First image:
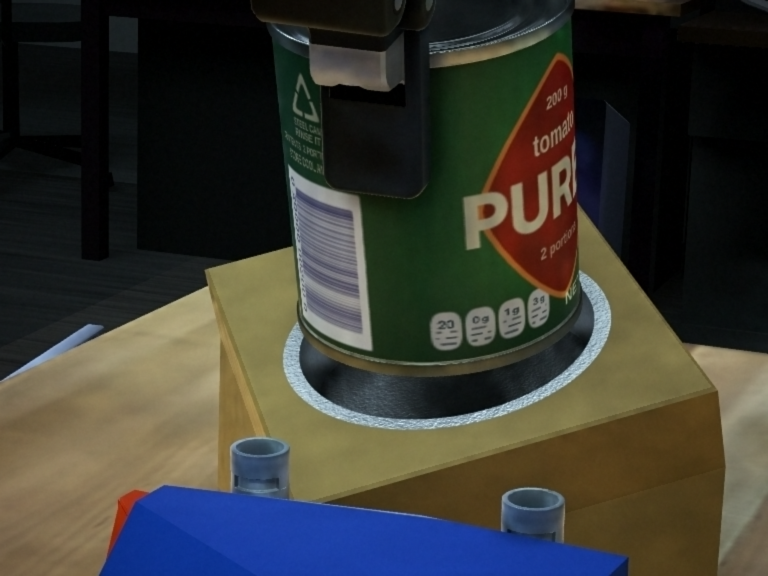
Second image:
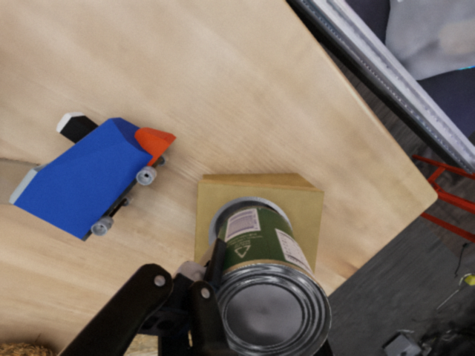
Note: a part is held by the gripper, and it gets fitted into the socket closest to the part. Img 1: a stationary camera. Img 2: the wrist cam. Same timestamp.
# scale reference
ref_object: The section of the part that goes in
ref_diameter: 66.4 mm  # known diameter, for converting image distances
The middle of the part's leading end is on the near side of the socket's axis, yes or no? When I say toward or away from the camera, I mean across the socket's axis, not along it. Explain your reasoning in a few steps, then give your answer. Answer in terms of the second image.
The second image: leading end at (255, 241), socket at (250, 237)
The first image: leading end at (439, 306), socket at (445, 333)
Let g be the gap along the axis, d the offset away from the second image's camera, and s the offset to the right in the second image
s ≈ 4.3 mm
In the second image it looks 2.7 mm out along the axis: 0.4 g + 0.92 d - 0.03 s = 2.7
In the first image it looks 6.3 mm out along the axis: 0.85 g + 0.16 d + 0.5 s = 6.3
Solving: g = 4.7 mm, d = 1.0 mm
So: No

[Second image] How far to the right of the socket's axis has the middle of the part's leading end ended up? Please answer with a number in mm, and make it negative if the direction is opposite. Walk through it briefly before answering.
Leading end at (255, 241), socket at (250, 237)
Gap along the axis ≈ 4.6 mm
Pushed straight in, it lands at (254, 238)
Its miss has a component of 4.8 px right
Scale that way ≈ 1.11 px/mm
Offset = 4.8 / 1.11 = 4.3 mm
So: 4.3

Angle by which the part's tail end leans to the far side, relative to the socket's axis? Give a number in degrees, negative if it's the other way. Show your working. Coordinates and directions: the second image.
If it were straight, the part would be seen about 25° from end-on
It's seen about 31° from end-on
Its tail end leans 31 - 25 = 6° to the far side, so its leading end points to the near side
So: 6

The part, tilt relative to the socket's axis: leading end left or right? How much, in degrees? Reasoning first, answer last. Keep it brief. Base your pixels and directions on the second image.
Leading end at (255, 241)
50 mm back along its center line: (259, 283)
If it were straight, that would be at (257, 275)
The difference has a component of 1.9 px right
At about 1.6 px/mm, that's 1.9 / 1.6 = 1.2 mm
Its tail end leans asin(1.2 / 50) = 1° that way, so its leading end points left
So: Left, 1 deg
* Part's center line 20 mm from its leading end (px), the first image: (434, 229)
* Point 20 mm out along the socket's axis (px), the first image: (432, 259)
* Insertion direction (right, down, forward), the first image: [0.16, 0.85, 0.50]
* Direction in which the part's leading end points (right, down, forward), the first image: [0.07, 0.89, 0.46]
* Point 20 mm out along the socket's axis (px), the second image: (250, 248)
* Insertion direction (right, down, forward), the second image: [0.06, -0.11, 0.99]
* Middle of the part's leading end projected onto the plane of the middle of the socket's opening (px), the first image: (442, 323)

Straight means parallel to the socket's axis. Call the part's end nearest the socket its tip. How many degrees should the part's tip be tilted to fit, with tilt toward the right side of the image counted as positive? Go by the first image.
6°

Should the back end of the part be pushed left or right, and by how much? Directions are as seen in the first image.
Left, 6°

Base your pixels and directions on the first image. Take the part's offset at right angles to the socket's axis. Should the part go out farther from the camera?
No

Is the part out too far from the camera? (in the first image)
Yes
